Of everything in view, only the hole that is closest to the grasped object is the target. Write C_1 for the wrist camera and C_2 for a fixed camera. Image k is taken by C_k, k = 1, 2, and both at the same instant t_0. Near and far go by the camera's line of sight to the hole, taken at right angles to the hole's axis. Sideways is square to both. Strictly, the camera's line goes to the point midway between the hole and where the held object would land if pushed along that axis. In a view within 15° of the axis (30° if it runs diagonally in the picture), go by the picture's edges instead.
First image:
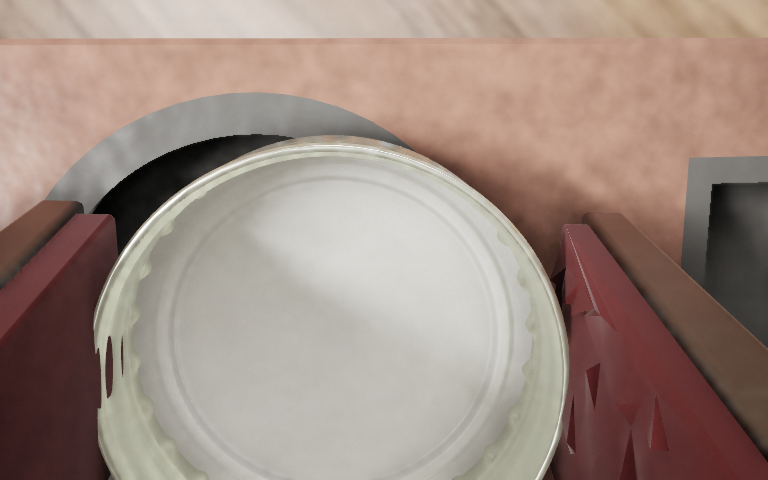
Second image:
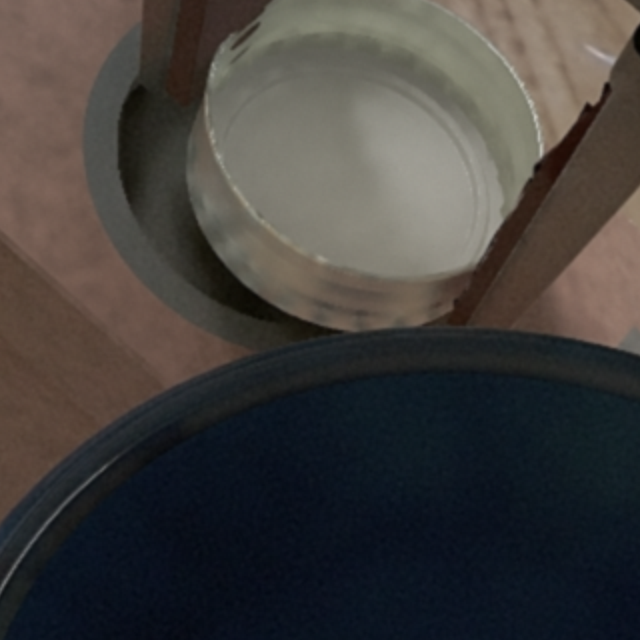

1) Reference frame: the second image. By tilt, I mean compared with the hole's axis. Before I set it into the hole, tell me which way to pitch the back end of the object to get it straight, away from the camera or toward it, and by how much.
Toward the camera by 2.2°
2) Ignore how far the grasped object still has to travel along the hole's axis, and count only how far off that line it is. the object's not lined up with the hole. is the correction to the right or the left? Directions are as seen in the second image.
to the left
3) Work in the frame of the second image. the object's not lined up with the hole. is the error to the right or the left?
to the right
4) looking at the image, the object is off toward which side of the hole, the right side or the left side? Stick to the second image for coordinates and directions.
the right side
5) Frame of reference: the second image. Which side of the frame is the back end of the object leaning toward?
Left
